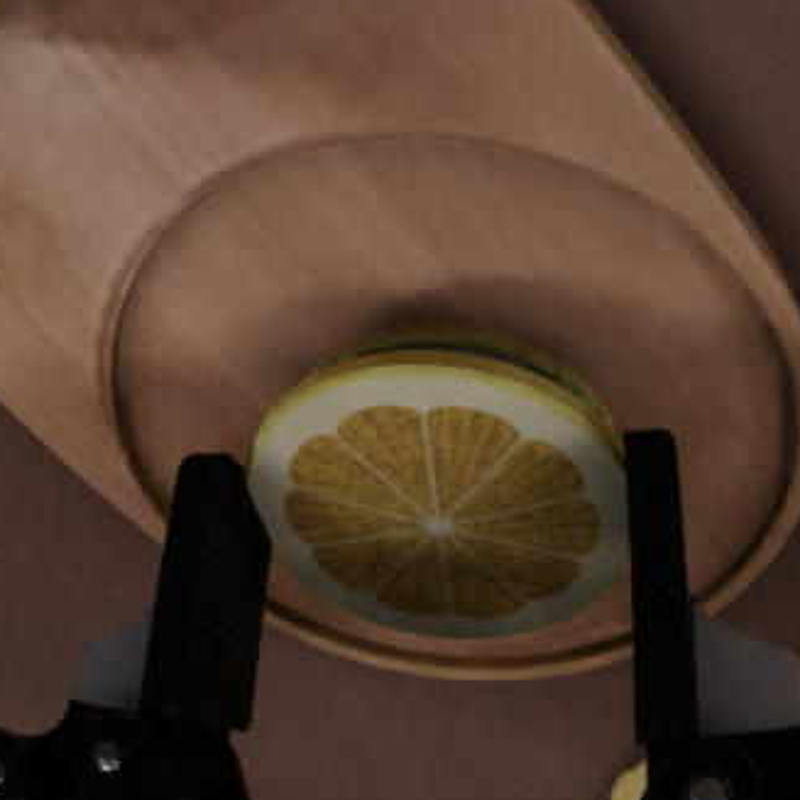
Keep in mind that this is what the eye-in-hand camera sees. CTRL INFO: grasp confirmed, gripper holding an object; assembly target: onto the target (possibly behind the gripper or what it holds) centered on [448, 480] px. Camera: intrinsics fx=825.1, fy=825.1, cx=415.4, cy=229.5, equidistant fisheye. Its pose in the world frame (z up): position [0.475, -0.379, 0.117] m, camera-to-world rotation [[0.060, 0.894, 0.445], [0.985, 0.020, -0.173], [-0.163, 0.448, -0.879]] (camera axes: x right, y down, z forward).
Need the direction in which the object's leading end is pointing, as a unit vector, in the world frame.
[-0.01, 0.00, -1.00]

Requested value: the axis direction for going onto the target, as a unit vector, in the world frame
[0.00, 0.00, -1.00]

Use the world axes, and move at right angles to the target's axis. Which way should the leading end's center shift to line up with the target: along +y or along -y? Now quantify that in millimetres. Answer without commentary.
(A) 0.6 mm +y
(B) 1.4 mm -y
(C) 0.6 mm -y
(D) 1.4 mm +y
B

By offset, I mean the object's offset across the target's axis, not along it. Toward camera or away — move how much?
8.9 mm away from the camera.

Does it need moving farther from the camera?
Yes.

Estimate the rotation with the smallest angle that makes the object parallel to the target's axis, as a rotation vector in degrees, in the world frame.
[0, 0, 0]

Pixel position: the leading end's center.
[442, 506]

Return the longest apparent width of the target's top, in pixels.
343

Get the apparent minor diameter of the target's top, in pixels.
243

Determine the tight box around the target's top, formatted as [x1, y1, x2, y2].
[282, 339, 621, 587]

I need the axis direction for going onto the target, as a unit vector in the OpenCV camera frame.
[0.16, -0.45, 0.88]

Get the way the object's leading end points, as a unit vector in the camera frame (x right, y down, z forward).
[0.16, -0.46, 0.88]

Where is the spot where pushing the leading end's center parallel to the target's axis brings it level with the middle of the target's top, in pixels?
[454, 442]

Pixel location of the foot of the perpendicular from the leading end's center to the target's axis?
[435, 544]
